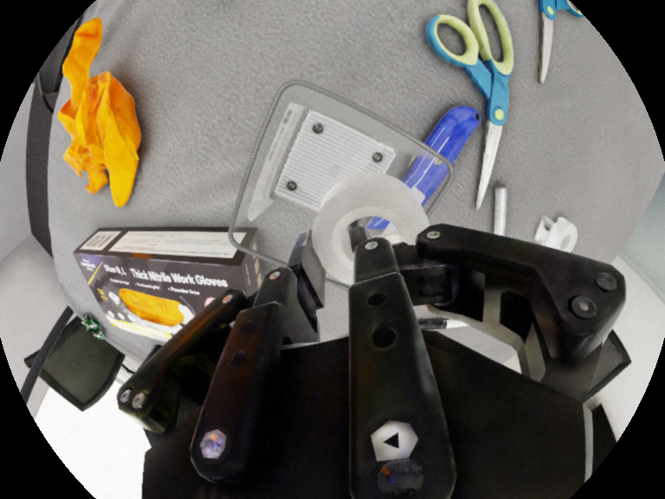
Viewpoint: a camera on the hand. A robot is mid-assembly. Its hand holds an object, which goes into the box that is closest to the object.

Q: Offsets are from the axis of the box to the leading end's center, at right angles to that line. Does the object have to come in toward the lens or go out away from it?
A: in

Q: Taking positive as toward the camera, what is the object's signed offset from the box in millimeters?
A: -11.7 mm

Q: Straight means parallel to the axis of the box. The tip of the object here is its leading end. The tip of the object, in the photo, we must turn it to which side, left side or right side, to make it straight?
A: left

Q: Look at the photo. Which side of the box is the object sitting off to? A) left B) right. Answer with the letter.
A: B
